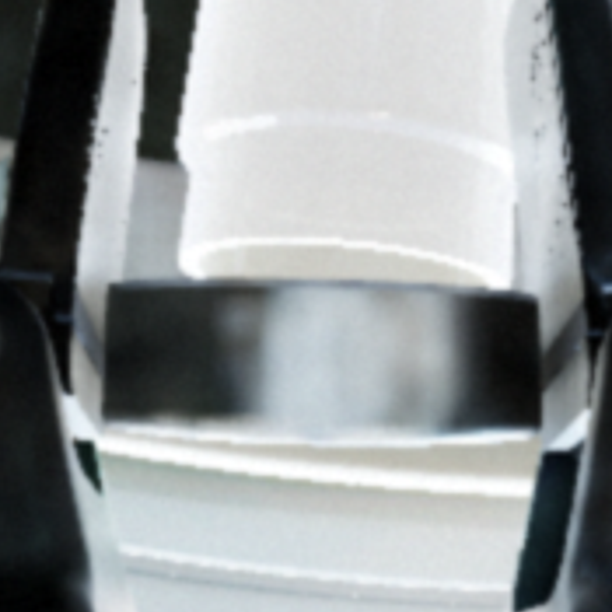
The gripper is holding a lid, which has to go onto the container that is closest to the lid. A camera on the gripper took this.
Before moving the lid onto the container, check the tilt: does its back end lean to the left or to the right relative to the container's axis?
Right
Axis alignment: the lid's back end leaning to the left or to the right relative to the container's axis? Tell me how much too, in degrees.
5 degrees right
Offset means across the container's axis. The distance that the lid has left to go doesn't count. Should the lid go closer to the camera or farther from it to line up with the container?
Farther
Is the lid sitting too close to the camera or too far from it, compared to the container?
Too close
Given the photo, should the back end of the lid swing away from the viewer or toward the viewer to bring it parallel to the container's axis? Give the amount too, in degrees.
7 degrees toward
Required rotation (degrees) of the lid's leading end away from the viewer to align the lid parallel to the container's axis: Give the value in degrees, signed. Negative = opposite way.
7
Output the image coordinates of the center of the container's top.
[343, 283]
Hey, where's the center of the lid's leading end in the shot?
[320, 302]
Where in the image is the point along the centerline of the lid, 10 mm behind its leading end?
[318, 401]
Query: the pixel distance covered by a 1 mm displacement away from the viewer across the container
2.0
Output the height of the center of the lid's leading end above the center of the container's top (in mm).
6
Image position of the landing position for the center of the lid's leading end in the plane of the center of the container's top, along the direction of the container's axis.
[326, 244]
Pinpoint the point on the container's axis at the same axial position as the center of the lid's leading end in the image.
[338, 334]
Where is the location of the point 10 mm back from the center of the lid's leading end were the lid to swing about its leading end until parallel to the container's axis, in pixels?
[310, 399]
